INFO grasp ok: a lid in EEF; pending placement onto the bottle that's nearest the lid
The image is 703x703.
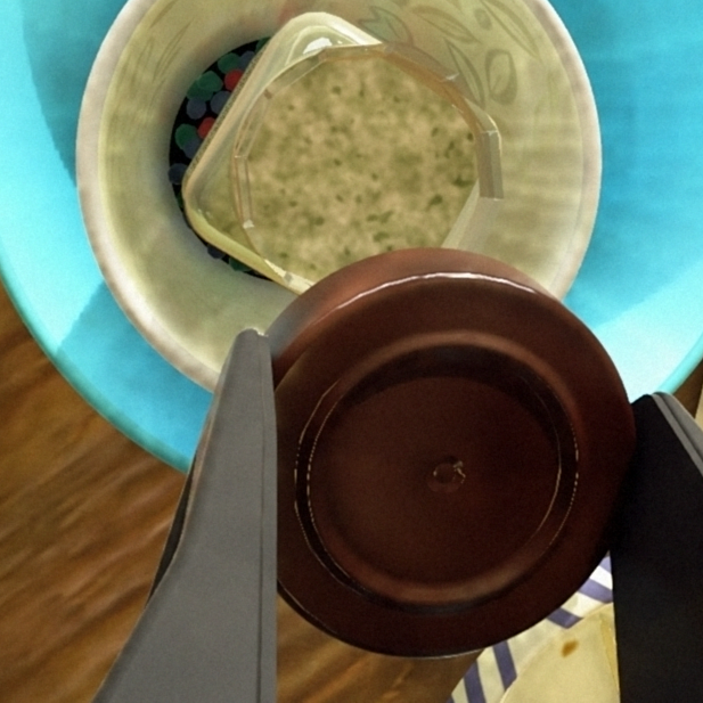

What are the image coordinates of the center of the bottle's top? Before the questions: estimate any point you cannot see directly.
[373, 179]
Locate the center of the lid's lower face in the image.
[422, 434]
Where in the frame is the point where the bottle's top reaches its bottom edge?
[374, 314]
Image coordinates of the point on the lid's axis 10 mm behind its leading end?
[440, 468]
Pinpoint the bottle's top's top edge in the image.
[372, 40]
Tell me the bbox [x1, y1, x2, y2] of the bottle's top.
[237, 42, 504, 312]
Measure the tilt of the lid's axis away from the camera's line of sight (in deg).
24 deg
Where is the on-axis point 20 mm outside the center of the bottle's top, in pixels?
[398, 183]
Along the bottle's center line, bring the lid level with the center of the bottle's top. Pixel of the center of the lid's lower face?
[373, 377]
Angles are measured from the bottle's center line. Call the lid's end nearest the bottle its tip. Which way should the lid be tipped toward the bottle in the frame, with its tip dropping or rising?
dropping
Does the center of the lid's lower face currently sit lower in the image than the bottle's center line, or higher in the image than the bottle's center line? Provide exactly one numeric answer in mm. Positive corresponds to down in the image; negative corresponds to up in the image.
28.7
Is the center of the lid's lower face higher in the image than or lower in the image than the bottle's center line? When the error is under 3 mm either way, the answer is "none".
Lower
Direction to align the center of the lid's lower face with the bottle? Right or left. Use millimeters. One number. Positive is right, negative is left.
0.2
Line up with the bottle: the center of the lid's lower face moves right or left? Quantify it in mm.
Right, 0.2 mm
